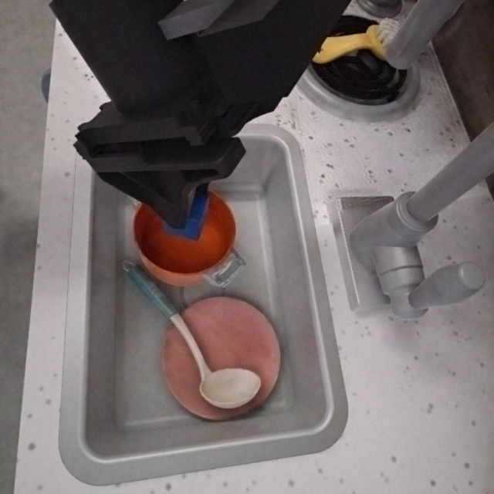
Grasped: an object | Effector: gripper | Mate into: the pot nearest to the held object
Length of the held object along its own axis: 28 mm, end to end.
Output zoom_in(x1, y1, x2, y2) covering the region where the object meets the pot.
zoom_in(80, 130, 270, 320)
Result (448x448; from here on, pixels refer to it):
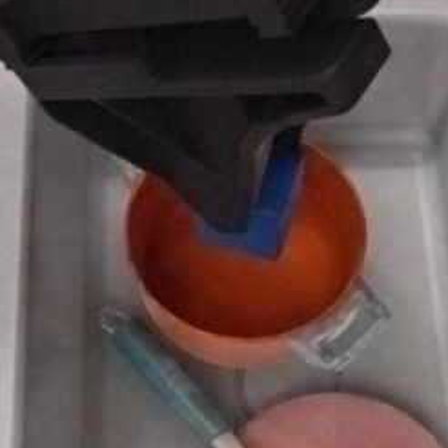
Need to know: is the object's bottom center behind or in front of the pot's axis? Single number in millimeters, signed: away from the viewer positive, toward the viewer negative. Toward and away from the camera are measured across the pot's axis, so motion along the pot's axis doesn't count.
-0.9
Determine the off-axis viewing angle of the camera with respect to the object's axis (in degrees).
34°
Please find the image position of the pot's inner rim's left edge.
(128, 223)
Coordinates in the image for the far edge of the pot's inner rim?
(251, 128)
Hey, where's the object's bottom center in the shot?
(250, 220)
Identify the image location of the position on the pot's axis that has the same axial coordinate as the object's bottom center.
(248, 217)
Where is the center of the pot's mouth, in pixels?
(247, 228)
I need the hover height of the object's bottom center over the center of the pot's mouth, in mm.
8.8 mm
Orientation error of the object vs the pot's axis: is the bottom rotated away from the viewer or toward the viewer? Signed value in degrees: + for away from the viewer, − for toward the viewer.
-8
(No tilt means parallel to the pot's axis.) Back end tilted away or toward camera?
away
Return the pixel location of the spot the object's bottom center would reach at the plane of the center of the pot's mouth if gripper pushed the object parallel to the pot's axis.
(249, 230)
